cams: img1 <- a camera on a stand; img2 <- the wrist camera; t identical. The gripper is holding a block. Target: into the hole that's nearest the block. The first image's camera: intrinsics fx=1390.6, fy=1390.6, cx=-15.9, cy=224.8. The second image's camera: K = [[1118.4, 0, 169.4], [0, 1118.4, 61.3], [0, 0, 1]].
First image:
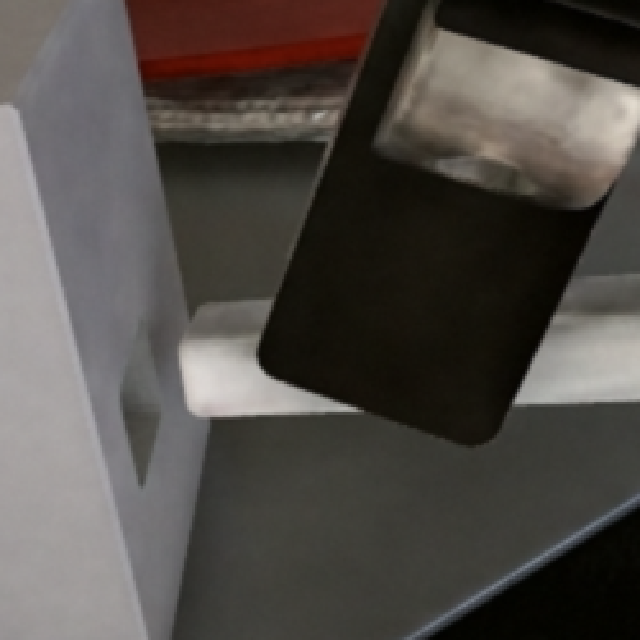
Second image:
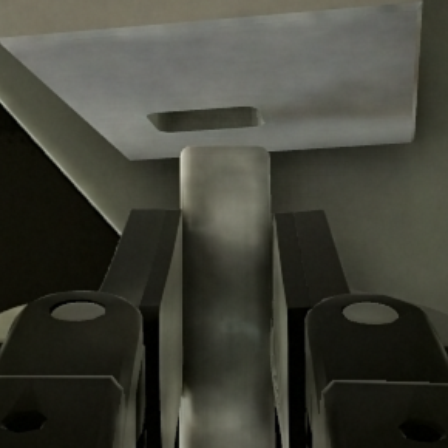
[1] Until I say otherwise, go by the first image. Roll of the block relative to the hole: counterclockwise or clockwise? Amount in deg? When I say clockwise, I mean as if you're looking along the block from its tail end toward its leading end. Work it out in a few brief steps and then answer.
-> Across its leading end, its midline runs from [184, 321] to [196, 397]
Matched to the hole, that would run from [183, 324] to [197, 393]
So it's rolled about 10° clockwise
Answer: 10° clockwise
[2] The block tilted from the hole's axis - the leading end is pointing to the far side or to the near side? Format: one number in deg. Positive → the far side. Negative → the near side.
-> +2
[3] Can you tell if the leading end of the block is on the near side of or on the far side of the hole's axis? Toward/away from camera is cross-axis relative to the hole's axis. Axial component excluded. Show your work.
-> The first image: leading end at [190, 359], hole at [142, 401]
The second image: leading end at [224, 150], hole at [206, 119]
Let g be the gap along the axis, d the offset away from the first image's camera, and s the offset downward in the first image
s ≈ -3.9 mm
In the first image it looks 5.2 mm out along the axis: 0.97 g + 0.23 d = 5.2
In the second image it looks 2.3 mm across the axis (right is positive): 0.91 d - 0.42 s = 2.3
Solving: g = 5.2 mm, d = 0.7 mm
Answer: Far side
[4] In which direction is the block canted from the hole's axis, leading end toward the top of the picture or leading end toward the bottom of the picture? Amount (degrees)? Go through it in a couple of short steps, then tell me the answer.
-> Leading end at [190, 359]
30 mm back along its center line: [507, 342]
If it were straight, that would be at [506, 338]
The difference has a component of 4.0 px toward the bottom of the picture
At about 10.75 px/mm, that's 4.0 / 10.75 = 0.4 mm
Its tail end leans asin(0.4 / 30) = 1° that way, so its leading end points toward the top of the picture
Answer: 1° up
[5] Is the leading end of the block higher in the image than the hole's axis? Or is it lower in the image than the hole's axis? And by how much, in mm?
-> 3.9 mm higher
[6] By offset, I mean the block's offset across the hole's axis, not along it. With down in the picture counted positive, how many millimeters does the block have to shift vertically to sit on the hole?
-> 3.9 mm
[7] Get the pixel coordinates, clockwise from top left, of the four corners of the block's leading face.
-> [195, 299], [206, 373], [186, 422], [173, 343]
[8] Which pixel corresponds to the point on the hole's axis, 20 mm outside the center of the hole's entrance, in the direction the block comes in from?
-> [344, 390]
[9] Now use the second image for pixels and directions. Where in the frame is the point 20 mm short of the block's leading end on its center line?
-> [225, 299]
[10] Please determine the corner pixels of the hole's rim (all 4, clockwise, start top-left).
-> [143, 113], [256, 105], [266, 126], [160, 133]
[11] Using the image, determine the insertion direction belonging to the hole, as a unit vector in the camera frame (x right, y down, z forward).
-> [-0.02, -0.96, 0.29]
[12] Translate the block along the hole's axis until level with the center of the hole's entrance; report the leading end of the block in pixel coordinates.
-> [223, 113]
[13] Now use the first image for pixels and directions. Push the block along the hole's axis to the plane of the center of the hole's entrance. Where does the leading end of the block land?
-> [140, 362]
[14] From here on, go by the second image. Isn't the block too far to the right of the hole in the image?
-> Yes
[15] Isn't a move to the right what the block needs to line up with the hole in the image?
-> No
